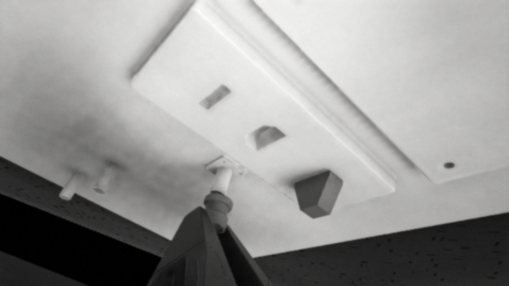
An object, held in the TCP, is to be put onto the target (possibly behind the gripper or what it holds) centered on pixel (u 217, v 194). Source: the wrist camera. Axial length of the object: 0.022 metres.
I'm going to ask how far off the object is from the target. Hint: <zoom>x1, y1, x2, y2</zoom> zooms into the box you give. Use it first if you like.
<zoom>190, 150, 290, 250</zoom>
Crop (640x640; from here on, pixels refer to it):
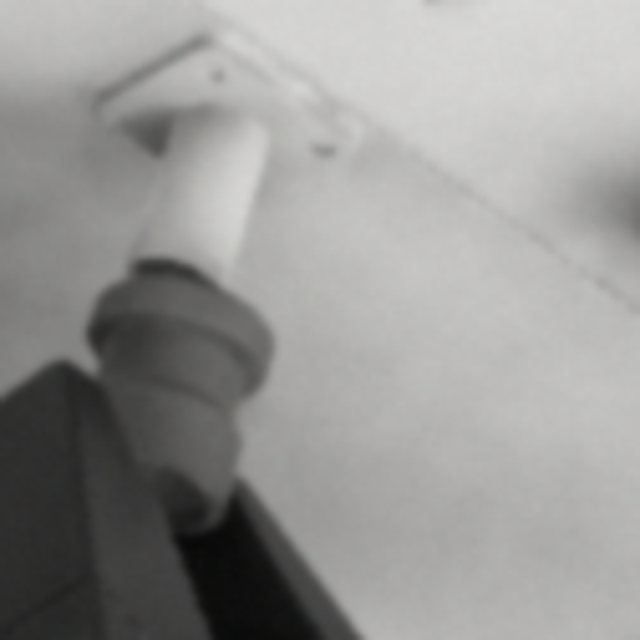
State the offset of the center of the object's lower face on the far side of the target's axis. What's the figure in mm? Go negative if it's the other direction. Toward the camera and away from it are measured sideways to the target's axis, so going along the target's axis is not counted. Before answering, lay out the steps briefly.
Leading end at (186, 322), target at (173, 283)
Gap along the axis ≈ 4.0 mm
Pushed straight on, it lands at (200, 279)
Its miss has a component of 11.2 px closer to the camera
Scale that way ≈ 5.82 px/mm
Offset = 11.2 / 5.82 = 1.9 mm
Final answer: -1.9
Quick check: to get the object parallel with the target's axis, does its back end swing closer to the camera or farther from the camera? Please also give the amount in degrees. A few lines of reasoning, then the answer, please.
Leading end at (186, 322)
10 mm back along its center line: (153, 436)
If it were straight, that would be at (150, 436)
The difference has a component of 1.2 px closer to the camera
At about 5.37 px/mm, that's 1.2 / 5.37 = 0.2 mm
Its back end leans asin(0.2 / 10) = 1° that way, so its leading end points farther from the camera
Final answer: 1 deg farther
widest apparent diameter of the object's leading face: 185 px
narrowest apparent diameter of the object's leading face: 88 px
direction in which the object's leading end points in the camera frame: [0.18, -0.75, 0.63]
